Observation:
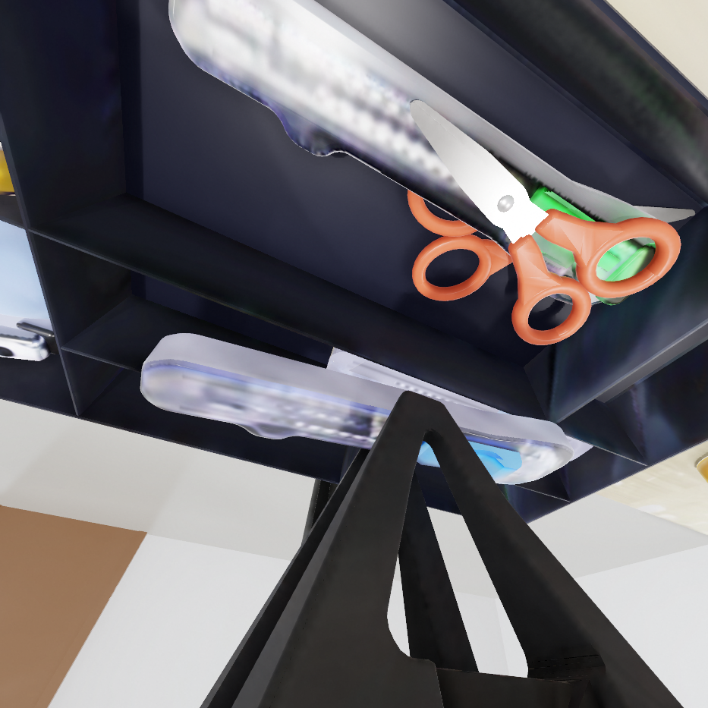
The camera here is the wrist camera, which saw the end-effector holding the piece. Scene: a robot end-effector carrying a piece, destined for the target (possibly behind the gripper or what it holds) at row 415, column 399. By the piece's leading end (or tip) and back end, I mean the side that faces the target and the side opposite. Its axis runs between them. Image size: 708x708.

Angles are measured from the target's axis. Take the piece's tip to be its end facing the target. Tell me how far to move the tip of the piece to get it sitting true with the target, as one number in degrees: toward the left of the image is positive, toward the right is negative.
-5°
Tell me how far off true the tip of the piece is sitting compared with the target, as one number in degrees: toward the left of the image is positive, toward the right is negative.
5°
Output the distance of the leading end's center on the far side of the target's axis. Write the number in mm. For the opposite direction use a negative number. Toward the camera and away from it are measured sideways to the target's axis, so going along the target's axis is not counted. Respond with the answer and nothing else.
-11.1
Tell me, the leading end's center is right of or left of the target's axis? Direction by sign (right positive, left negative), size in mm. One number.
-2.7
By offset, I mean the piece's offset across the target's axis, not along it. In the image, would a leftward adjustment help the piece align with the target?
No
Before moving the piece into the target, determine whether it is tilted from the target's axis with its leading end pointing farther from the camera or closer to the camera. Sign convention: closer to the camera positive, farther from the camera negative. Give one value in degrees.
2
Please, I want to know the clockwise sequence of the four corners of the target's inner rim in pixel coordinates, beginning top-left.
[29, 231], [646, 465], [570, 500], [60, 347]
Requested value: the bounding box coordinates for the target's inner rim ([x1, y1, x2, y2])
[29, 231, 646, 500]
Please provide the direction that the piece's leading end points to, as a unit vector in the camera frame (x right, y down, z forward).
[-0.07, -0.66, 0.75]
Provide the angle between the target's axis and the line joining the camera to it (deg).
54 degrees
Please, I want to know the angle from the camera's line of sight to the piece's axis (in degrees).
56 degrees
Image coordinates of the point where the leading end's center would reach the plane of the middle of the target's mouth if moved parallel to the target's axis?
[393, 397]
